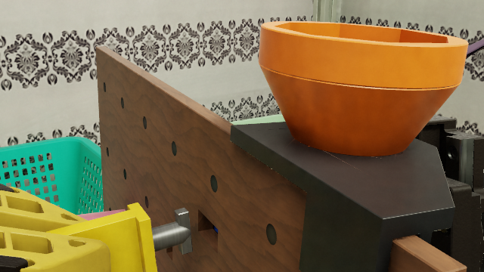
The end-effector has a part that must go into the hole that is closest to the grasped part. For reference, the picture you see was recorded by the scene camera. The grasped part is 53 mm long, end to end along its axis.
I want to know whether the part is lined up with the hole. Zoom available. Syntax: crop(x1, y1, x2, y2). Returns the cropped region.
crop(100, 102, 270, 272)
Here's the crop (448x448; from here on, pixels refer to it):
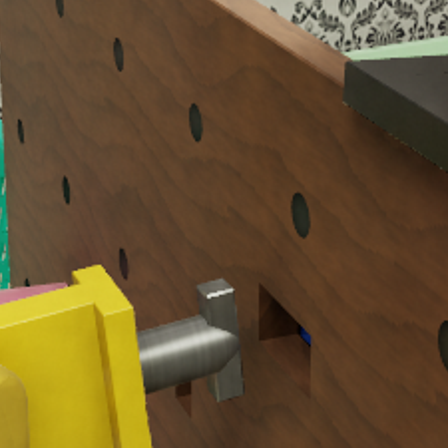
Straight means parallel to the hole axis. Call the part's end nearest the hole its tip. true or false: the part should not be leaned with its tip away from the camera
false
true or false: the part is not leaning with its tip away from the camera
true
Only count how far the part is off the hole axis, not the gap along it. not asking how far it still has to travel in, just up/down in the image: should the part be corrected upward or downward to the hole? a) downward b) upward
a
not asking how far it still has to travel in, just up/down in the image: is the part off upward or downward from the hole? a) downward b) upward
b
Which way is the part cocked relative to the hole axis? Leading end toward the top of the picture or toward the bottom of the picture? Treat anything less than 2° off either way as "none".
up
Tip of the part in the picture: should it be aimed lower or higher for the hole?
lower
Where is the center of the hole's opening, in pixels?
[284, 338]
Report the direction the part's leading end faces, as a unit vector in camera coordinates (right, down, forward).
[0.89, -0.20, 0.40]
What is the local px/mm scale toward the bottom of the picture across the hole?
7.4
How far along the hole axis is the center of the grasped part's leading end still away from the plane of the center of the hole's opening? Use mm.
7 mm
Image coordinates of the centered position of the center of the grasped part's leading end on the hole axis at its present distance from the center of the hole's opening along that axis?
[233, 348]
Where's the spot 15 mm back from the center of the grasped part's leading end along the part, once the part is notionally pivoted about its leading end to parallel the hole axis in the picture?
[125, 357]
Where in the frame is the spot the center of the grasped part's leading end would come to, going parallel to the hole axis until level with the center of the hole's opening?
[286, 326]
